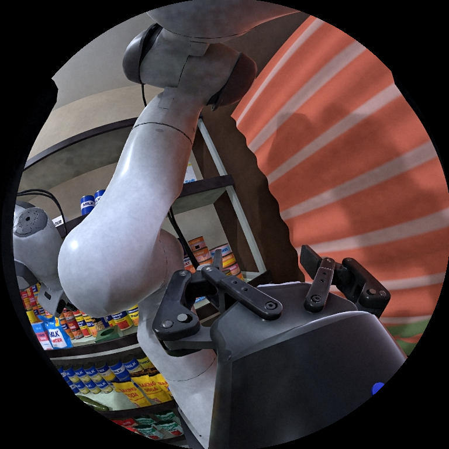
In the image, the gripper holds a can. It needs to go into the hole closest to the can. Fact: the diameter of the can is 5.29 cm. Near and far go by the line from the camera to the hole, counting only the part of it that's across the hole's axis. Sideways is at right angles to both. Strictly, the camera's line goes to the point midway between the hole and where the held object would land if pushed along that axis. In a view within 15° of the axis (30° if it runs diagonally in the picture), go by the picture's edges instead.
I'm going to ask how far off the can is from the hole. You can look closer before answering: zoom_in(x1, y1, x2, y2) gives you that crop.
zoom_in(50, 270, 150, 370)
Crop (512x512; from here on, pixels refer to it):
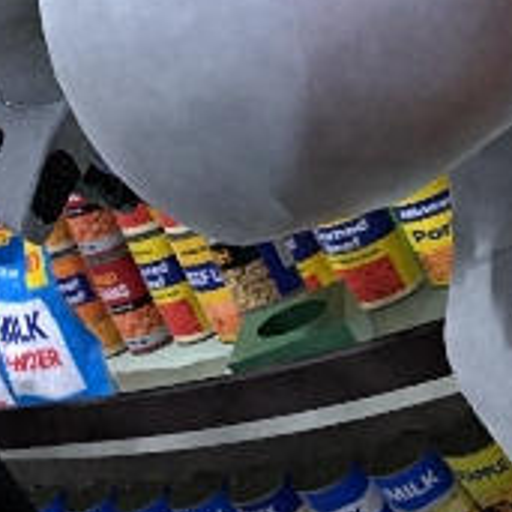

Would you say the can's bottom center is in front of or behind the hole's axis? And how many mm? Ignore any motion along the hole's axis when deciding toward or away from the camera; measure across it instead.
Hard to tell from this view: probably between 14.0 mm in front and 15.0 mm behind. A closer look or another angle would help.

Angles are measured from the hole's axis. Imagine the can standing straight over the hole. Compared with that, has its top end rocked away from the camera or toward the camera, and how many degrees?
Away from the camera, 7 degrees.

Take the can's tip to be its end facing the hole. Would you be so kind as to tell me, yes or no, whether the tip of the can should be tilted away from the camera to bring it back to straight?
Yes
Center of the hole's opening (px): (292, 317)
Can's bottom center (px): (274, 300)
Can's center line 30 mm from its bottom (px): (252, 256)
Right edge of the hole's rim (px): (327, 301)
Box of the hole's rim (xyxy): [256, 299, 327, 337]
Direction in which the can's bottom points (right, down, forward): [0.45, 0.88, -0.17]
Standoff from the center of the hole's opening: 15.1 mm
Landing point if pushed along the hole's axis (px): (286, 321)
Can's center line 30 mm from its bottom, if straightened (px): (251, 258)
